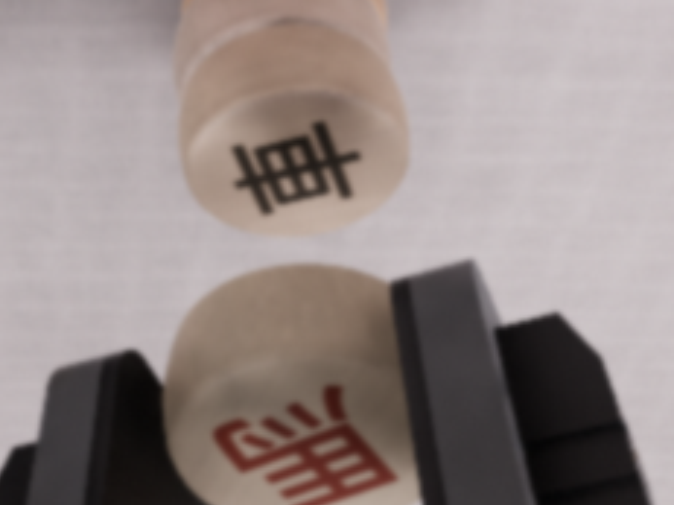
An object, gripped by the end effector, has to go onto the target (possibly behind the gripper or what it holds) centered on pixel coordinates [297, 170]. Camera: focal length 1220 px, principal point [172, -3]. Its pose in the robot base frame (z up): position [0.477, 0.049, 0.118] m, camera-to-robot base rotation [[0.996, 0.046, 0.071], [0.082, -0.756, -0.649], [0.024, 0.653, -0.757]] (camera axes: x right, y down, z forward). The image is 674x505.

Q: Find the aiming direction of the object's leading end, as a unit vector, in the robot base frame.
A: [0.08, -0.12, -0.99]

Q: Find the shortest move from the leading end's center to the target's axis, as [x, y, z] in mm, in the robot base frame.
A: [2.0, -1.9, 0.0]

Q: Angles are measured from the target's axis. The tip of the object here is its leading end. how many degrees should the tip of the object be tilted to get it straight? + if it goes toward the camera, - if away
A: +8°

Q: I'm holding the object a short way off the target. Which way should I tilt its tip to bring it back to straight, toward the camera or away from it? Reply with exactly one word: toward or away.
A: toward

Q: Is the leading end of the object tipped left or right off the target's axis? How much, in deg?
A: right, 3°

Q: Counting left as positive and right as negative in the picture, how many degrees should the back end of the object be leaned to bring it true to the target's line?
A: -3°

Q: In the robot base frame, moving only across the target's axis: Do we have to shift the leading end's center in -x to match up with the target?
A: no

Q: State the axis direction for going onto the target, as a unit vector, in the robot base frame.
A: [0.00, 0.00, -1.00]

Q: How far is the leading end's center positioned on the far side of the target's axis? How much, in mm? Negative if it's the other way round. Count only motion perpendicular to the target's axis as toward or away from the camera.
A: -2

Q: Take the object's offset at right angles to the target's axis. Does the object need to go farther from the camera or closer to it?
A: Farther from the camera, by 2 mm.
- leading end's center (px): [304, 353]
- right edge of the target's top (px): [412, 156]
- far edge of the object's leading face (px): [315, 438]
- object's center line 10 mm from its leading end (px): [310, 447]
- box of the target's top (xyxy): [183, 90, 411, 241]
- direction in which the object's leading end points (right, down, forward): [0.05, -0.55, 0.83]
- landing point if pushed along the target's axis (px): [281, 157]
